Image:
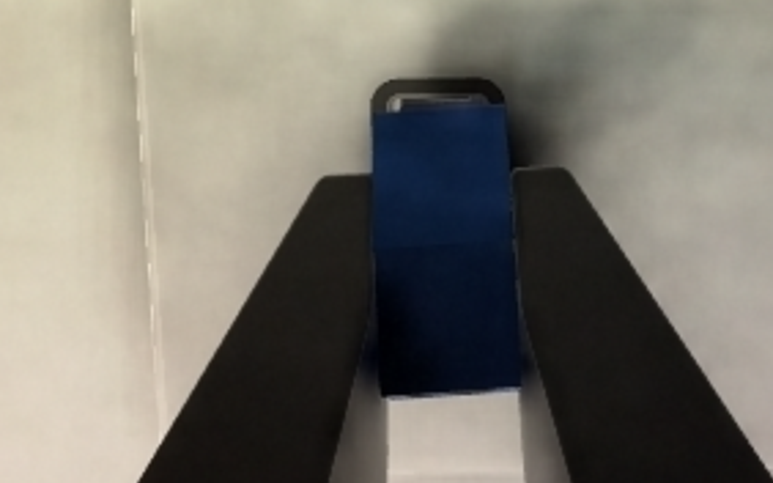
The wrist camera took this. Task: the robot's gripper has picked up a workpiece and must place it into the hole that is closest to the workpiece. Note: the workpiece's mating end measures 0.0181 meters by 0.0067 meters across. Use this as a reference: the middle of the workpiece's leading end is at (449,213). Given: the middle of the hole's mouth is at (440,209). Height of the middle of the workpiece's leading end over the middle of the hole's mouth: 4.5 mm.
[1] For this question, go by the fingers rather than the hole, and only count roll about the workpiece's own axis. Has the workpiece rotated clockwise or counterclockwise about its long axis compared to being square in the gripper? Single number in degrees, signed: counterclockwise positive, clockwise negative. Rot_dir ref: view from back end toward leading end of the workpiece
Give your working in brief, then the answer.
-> Across its leading end, its midline runs from (407,216) to (490,210)
Square in the fingers, that would run from (407,215) to (490,211)
So it's rolled about 1° counterclockwise
Final answer: 1
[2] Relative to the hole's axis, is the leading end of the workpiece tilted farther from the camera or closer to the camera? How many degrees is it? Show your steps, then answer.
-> Leading end at (449,213)
20 mm back along its center line: (447,290)
If it were straight, that would be at (442,342)
The difference has a component of 49.8 px closer to the camera
At about 13.54 px/mm, that's 49.8 / 13.54 = 3.7 mm
Its back end leans asin(3.7 / 20) = 11° that way, so its leading end points farther from the camera
Final answer: Farther, 11°
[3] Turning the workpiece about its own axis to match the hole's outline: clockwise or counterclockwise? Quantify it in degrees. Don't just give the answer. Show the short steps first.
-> Across its leading end, its midline runs from (407,216) to (490,210)
Matched to the hole, that would run from (407,214) to (490,212)
So it's rolled about 3° counterclockwise
Final answer: Clockwise, 3°
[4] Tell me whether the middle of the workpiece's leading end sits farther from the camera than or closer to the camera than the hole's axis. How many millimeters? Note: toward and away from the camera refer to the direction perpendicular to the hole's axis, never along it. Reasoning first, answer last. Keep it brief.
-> Leading end at (449,213), hole at (440,209)
Gap along the axis ≈ 4.5 mm
Pushed straight in, it lands at (450,189)
Its miss has a component of 19.8 px closer to the camera
Scale that way ≈ 11.13 px/mm
Offset = 19.8 / 11.13 = 1.8 mm
Final answer: Closer, 1.8 mm
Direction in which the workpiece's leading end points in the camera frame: [-0.01, -0.03, 1.00]
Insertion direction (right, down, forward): [0.00, -0.21, 0.98]
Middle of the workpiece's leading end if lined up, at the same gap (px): (438,233)
